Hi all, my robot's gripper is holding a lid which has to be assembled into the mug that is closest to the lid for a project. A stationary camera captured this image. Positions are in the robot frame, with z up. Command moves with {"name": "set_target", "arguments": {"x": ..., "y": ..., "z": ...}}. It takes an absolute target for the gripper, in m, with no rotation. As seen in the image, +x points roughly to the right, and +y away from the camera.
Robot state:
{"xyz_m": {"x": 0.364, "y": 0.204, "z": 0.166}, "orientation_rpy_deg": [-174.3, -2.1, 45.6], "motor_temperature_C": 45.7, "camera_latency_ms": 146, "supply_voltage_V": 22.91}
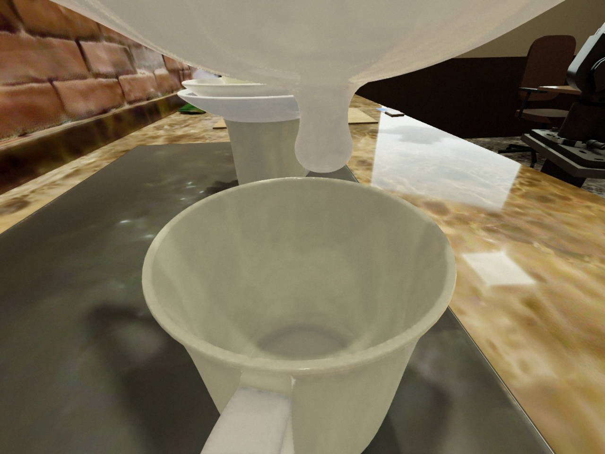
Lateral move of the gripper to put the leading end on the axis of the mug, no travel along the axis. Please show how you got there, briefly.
Now at {"x": 0.364, "y": 0.204, "z": 0.166}
Move by {"x": -0.007, "y": 0.002, "z": 0.000}
x: 0.364 - 0.007 = 0.357
y: 0.204 + 0.002 = 0.206
z: 0.166 + 0.000 = 0.166
So: {"name": "set_target", "arguments": {"x": 0.357, "y": 0.206, "z": 0.166}}

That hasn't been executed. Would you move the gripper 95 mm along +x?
{"name": "set_target", "arguments": {"x": 0.459, "y": 0.204, "z": 0.166}}
